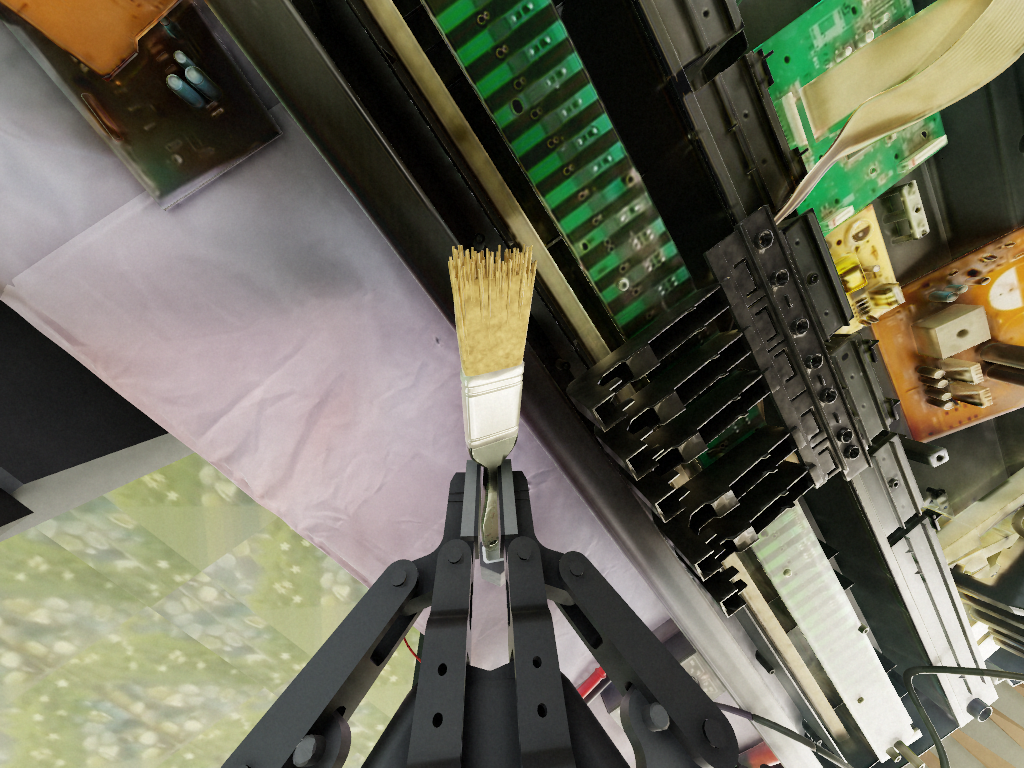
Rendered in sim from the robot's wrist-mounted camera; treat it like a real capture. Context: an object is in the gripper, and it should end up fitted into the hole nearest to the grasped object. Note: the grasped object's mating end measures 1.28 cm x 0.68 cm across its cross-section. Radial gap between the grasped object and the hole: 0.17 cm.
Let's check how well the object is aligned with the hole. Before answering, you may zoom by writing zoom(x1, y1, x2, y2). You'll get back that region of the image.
zoom(440, 490, 540, 590)
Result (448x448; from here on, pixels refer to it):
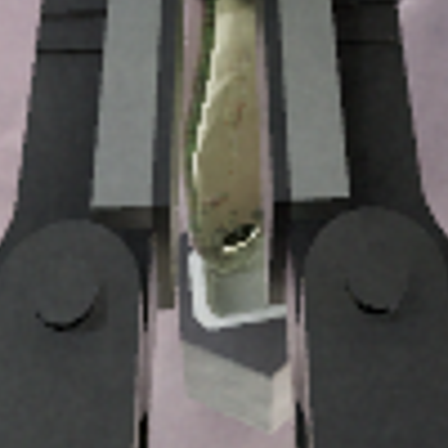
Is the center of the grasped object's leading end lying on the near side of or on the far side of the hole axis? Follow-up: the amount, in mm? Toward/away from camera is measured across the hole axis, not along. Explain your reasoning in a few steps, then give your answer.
Leading end at (229, 248), hole at (258, 274)
Gap along the axis ≈ 7.1 mm
Pushed straight in, it lands at (230, 269)
Its miss has a component of 6.8 px to the far side
Scale that way ≈ 7.14 px/mm
Offset = 6.8 / 7.14 = 1.0 mm
Answer: 1.0 mm to the far side
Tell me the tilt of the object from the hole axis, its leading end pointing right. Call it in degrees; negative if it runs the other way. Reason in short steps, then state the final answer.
Leading end at (229, 248)
50 mm back along its center line: (230, 66)
If it were straight, that would be at (222, 72)
The difference has a component of 7.7 px right
At about 8.2 px/mm, that's 7.7 / 8.2 = 0.9 mm
Its rear end leans asin(0.9 / 50) = 1° that way, so its leading end points left
Answer: -1
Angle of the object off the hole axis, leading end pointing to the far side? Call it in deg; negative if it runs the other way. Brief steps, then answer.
If it were straight, the object would be seen about 22° from end-on
It's seen about 23° from end-on
Its rear end leans 23 - 22 = 1° to the far side, so its leading end points to the near side
Answer: -1
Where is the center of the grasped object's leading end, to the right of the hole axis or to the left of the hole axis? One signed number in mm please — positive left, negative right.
4.1
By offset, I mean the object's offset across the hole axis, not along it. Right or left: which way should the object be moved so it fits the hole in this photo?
right
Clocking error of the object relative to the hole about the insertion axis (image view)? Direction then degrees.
CCW 15 deg
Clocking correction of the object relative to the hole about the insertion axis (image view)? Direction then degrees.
CW 15 deg
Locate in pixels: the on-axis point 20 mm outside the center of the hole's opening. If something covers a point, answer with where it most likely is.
(257, 214)
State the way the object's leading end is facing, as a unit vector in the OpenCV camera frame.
[-0.04, 0.78, 0.62]
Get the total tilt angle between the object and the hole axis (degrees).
1
